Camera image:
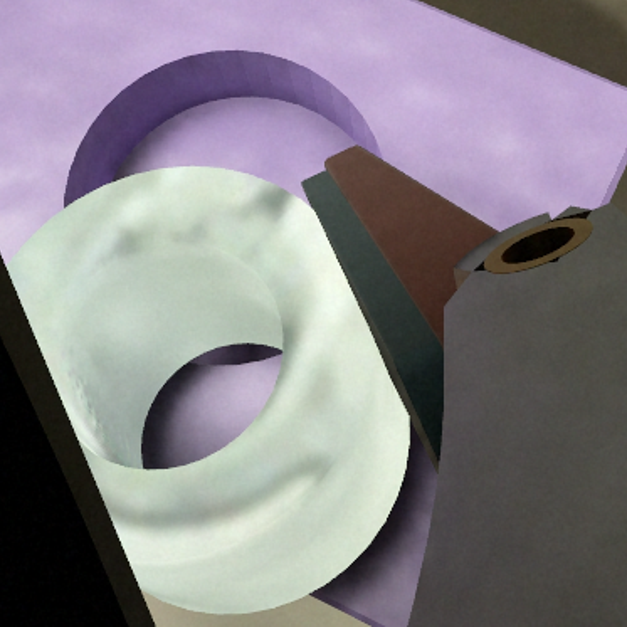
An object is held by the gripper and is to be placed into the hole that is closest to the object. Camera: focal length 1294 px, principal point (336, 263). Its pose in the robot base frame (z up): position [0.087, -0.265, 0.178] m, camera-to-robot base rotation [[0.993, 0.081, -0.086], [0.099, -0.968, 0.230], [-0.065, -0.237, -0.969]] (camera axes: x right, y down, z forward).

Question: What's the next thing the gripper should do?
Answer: Tilt the object's upper end 6° right and 10° down in the image, pivoting on its lower end. Shift the object 4 mm left and 30 mm up in the image. Then push it straight in.

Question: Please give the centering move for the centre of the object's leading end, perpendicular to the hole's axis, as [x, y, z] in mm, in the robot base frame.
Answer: [-6.6, 29.6, 0.0]

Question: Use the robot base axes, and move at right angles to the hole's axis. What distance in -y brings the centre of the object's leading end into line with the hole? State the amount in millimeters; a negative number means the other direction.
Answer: -30

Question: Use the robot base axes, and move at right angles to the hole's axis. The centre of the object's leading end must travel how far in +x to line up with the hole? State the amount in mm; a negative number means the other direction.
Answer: -7

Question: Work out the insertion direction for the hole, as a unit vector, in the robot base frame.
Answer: [0.00, 0.00, -1.00]

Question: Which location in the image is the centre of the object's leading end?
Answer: (237, 437)

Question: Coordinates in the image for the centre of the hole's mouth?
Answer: (225, 203)

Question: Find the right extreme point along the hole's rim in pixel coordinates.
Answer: (389, 200)

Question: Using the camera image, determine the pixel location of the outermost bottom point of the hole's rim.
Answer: (221, 365)

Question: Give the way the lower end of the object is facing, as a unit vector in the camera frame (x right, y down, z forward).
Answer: [0.17, 0.41, 0.90]

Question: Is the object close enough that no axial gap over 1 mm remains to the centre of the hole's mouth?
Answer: no

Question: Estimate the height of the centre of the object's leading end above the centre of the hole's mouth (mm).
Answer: 11 mm

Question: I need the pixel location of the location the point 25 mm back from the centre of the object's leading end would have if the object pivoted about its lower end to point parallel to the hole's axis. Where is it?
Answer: (199, 407)

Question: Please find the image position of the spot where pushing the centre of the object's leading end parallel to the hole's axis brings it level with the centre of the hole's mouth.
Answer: (250, 447)
